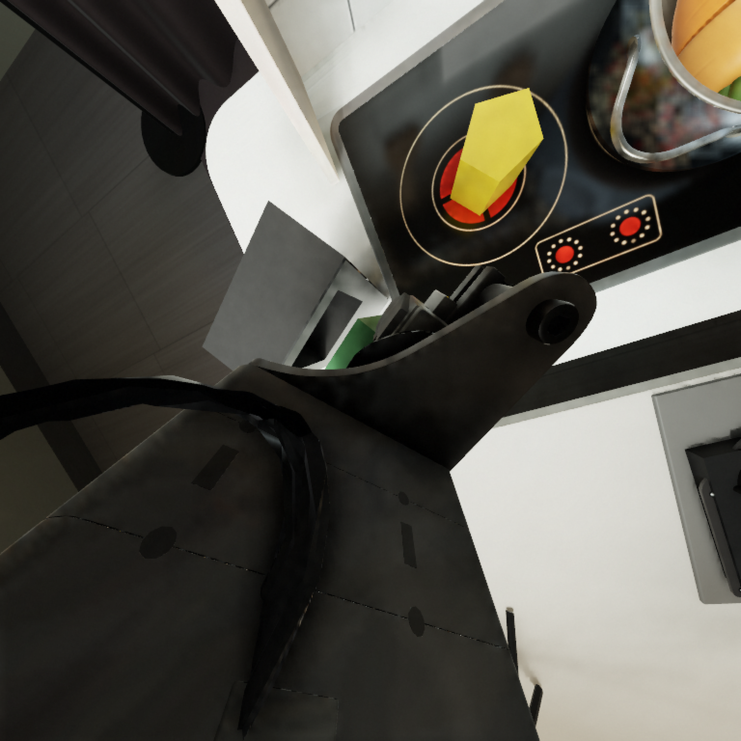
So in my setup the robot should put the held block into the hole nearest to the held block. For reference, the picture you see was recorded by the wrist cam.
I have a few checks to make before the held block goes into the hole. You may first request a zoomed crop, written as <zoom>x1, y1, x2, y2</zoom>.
<zoom>200, 250, 410, 460</zoom>
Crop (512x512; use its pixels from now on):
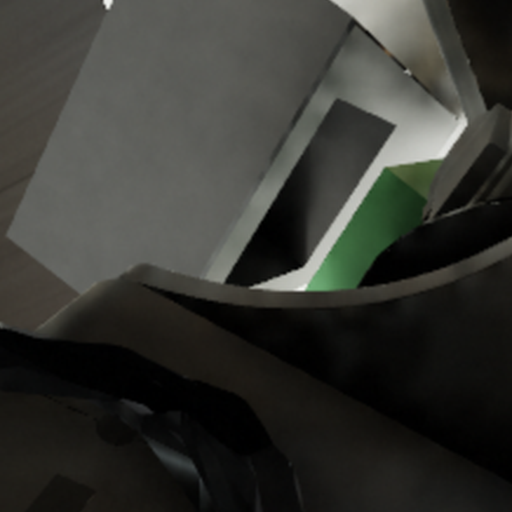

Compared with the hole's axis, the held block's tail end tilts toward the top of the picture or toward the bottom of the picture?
down

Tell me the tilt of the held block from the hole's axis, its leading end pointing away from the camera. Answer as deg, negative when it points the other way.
1.3

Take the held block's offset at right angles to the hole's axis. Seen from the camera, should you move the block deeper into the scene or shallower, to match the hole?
Deeper

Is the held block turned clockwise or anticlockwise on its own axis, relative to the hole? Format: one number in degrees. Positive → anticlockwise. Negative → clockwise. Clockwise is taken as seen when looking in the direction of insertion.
7.1

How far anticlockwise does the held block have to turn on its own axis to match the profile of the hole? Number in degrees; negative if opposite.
-7.1

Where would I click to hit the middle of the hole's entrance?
(316,202)

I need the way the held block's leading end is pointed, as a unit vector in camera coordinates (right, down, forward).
[-0.78, -0.63, 0.06]

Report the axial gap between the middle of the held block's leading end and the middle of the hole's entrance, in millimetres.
13 mm

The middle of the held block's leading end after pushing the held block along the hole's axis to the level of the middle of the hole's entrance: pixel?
(310,200)
